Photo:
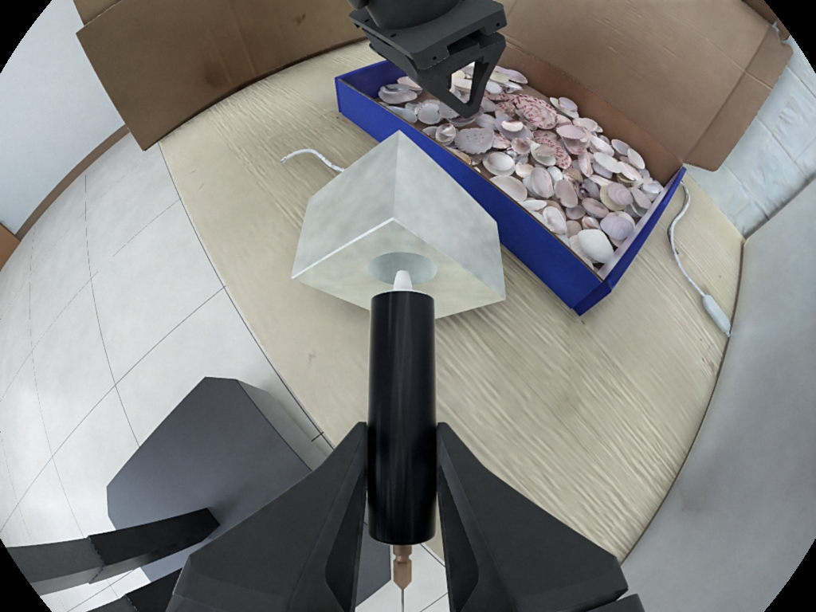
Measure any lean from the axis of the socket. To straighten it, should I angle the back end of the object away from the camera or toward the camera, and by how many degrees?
Toward the camera, 4 degrees
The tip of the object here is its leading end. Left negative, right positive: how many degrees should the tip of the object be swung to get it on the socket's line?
2°
